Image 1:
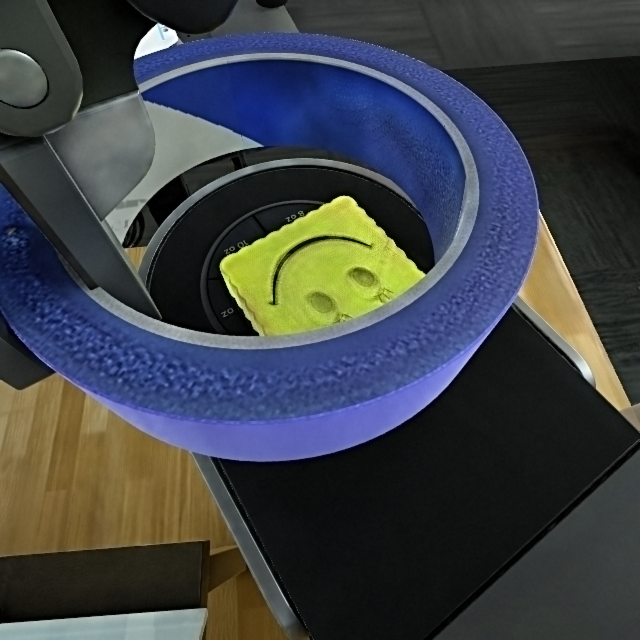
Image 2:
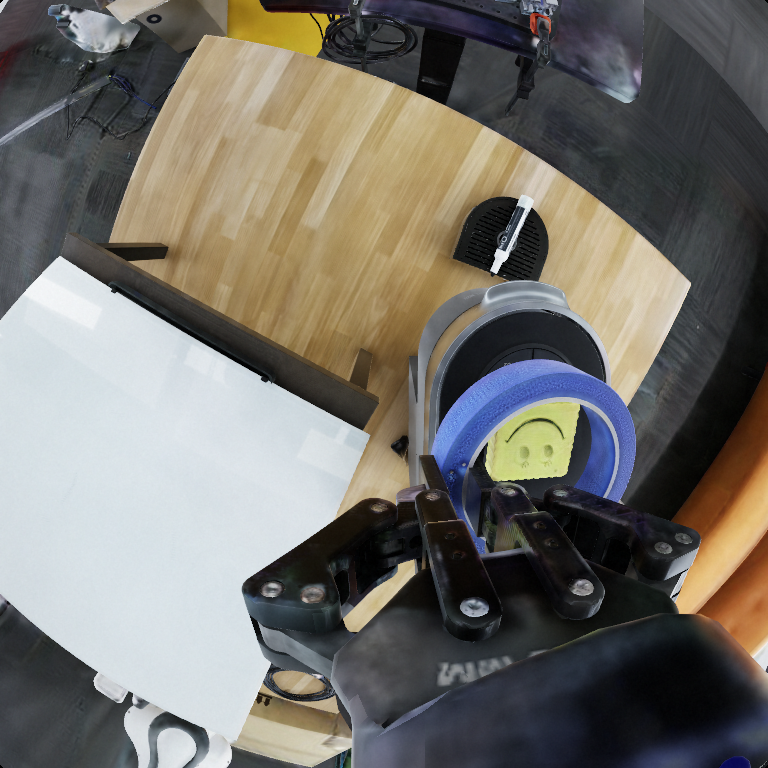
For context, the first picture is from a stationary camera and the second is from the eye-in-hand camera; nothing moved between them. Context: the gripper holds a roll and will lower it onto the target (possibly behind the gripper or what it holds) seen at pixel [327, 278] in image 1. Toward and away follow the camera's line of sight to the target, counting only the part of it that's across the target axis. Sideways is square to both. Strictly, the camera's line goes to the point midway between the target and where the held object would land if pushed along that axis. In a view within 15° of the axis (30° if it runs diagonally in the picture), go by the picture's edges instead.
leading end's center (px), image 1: [277, 245]
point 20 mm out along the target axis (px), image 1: [328, 236]
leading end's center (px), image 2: [528, 458]
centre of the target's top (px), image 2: [535, 443]
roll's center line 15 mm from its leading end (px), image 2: [539, 472]
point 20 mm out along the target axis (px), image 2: [548, 460]
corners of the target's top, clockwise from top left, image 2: [497, 403], [581, 401], [566, 476], [489, 482]
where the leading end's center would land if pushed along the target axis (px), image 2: [515, 439]
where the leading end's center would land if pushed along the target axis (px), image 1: [285, 291]

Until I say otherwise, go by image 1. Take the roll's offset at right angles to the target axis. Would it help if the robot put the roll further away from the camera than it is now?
Yes

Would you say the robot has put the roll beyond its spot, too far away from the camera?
No

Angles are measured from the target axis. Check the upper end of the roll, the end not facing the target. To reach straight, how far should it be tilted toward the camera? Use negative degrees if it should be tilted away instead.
3.7°

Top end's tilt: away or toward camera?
away
